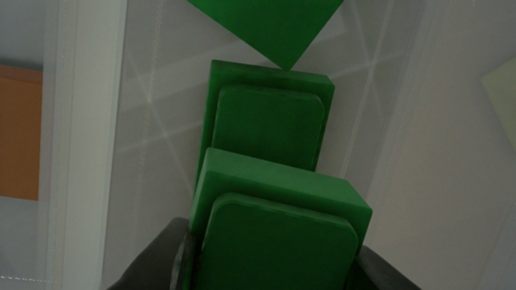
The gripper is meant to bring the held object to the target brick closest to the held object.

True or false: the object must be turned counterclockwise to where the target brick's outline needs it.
True
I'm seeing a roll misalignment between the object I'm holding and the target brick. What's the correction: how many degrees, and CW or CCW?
6.3° CCW
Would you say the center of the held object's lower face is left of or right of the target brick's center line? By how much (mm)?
0.3 mm left
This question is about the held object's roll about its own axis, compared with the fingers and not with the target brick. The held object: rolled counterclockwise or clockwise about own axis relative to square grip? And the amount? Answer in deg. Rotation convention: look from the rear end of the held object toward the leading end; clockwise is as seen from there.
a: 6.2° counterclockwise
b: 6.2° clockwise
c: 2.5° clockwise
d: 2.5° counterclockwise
b
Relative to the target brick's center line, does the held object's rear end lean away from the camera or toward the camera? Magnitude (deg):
11.0° toward
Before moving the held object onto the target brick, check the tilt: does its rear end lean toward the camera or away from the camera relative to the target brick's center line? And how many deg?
11.0° toward
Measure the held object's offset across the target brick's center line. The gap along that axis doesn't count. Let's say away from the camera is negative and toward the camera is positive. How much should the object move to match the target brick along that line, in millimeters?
-5.2 mm
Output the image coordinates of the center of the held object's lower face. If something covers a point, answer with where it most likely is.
(260, 230)
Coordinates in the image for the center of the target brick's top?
(255, 197)
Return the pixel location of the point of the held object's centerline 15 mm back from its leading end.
(266, 260)
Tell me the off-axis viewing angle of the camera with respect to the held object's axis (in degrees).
22.8
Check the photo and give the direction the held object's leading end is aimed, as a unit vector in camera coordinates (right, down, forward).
[-0.08, -0.23, 0.97]
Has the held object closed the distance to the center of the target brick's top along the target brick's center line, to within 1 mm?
no
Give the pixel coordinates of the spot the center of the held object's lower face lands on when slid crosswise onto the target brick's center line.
(265, 249)
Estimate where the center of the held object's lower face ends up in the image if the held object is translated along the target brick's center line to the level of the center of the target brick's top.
(251, 181)
